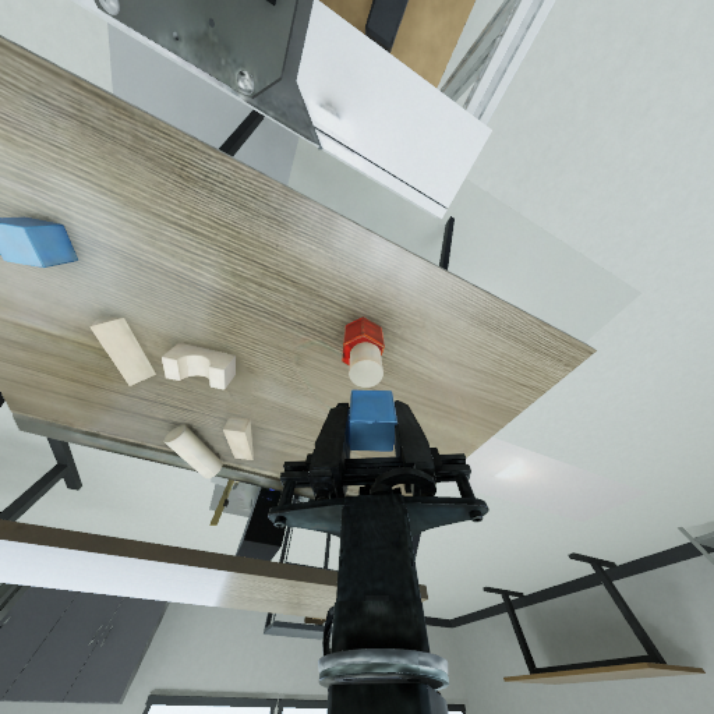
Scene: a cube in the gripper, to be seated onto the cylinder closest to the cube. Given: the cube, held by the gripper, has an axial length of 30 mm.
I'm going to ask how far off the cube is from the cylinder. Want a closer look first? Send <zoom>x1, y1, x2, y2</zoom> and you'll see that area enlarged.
<zoom>290, 320, 430, 460</zoom>
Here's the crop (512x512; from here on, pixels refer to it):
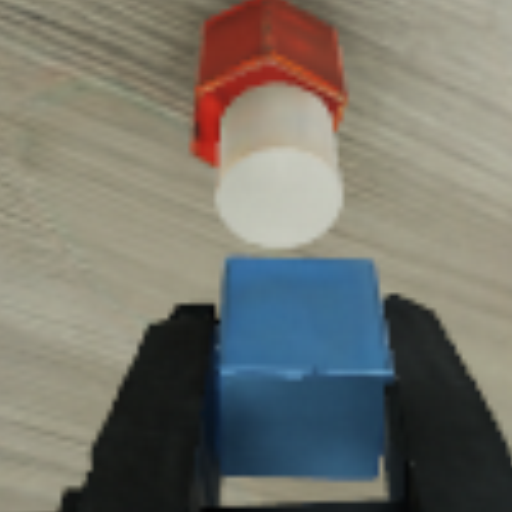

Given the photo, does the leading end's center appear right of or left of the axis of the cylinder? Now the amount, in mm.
2.4 mm right

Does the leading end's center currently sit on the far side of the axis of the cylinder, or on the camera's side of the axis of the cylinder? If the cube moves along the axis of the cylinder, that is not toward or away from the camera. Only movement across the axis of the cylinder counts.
Far side

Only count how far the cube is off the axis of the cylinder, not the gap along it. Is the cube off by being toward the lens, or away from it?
Away from the lens, 4.3 mm.

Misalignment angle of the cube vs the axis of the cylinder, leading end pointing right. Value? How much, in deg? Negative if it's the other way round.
1

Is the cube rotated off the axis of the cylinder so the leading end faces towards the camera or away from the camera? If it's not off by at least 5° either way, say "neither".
neither

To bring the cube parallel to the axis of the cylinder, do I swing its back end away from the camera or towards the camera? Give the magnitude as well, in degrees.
1° away

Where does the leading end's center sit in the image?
[296, 308]

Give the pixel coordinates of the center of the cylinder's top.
[279, 201]

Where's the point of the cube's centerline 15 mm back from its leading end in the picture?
[298, 365]

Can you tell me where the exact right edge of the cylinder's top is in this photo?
[343, 198]

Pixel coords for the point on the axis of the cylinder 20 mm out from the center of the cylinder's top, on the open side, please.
[281, 259]

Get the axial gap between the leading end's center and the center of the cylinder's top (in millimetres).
30.5

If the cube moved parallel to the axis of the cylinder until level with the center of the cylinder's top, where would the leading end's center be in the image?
[290, 215]

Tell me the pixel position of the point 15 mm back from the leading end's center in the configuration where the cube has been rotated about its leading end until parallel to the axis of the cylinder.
[299, 366]
